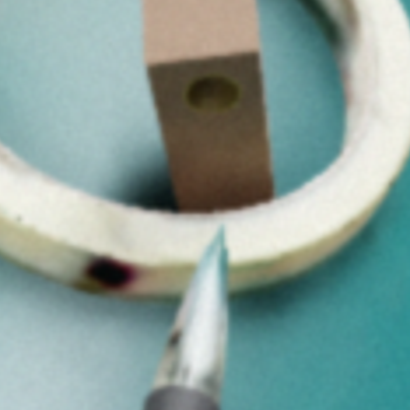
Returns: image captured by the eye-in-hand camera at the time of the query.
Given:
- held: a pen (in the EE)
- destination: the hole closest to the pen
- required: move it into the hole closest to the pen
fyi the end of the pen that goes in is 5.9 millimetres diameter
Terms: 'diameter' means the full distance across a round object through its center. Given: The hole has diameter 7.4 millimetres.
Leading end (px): (222, 225)
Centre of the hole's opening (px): (212, 94)
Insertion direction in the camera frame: [-0.04, -0.91, 0.42]
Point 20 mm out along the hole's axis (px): (220, 212)
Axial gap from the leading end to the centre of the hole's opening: 23.8 mm
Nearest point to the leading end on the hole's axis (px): (221, 236)
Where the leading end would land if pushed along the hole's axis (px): (212, 81)
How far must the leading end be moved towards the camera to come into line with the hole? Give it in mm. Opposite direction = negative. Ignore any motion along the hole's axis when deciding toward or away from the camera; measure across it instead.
-2.6
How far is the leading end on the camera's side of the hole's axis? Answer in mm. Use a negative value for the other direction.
2.6
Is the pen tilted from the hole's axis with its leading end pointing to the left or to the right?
Right
